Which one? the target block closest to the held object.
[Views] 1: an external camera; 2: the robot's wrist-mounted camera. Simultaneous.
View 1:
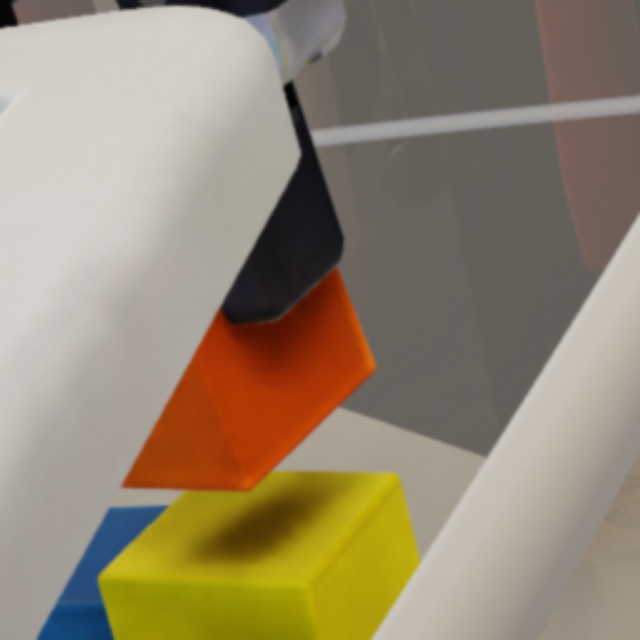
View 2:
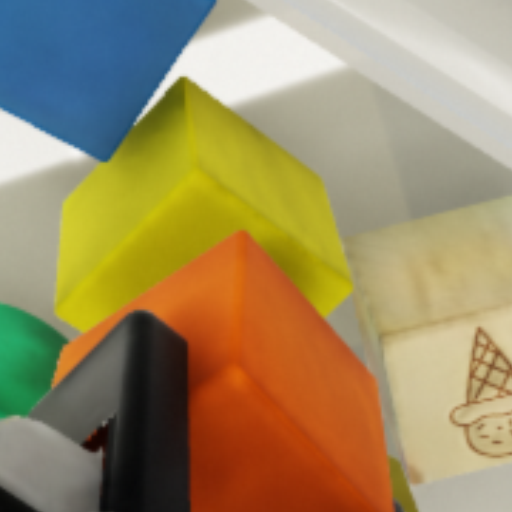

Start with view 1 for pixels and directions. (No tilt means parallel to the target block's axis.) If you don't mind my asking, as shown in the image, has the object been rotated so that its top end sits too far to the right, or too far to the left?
Its top end sits 7° too far to the left.

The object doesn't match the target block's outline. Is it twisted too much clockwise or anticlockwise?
clockwise

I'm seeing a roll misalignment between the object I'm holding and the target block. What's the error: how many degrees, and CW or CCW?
10° CW

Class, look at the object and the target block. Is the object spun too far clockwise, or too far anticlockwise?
clockwise

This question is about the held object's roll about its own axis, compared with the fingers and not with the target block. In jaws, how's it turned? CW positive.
+9°

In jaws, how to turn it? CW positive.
-9°
